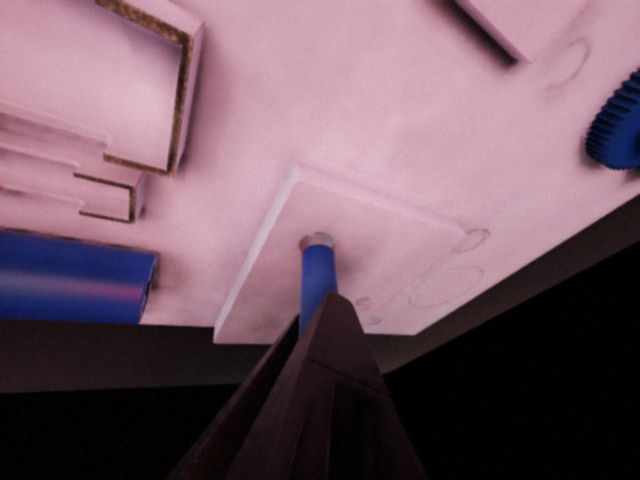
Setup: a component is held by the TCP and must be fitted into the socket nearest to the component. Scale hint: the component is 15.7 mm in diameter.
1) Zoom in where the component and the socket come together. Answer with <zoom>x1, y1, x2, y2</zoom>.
<zoom>260, 200, 380, 320</zoom>
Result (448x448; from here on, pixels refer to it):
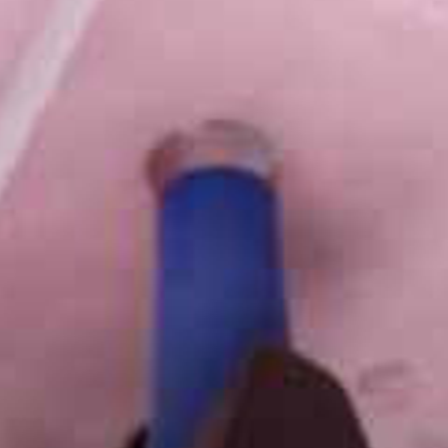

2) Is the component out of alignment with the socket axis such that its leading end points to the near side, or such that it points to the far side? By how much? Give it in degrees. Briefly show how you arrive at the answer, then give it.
If it were straight, the component would be seen about 52° from end-on
It's seen about 48° from end-on
Its back end leans 52 - 48 = 4° to the near side, so its leading end points to the far side
Answer: 4° to the far side

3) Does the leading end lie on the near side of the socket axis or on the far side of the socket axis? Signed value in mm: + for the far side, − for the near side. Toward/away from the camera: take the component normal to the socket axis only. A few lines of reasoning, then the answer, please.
Leading end at (218, 206), socket at (209, 165)
Gap along the axis ≈ 7.2 mm
Pushed straight in, it lands at (208, 163)
Its miss has a component of 2.1 px to the near side
Scale that way ≈ 4.99 px/mm
Offset = 2.1 / 4.99 = 0.4 mm
Answer: -0.4
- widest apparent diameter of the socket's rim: 129 px
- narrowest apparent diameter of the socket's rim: 83 px
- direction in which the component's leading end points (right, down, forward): [-0.03, -0.70, 0.71]
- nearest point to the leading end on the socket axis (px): (219, 208)
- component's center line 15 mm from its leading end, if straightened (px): (241, 307)
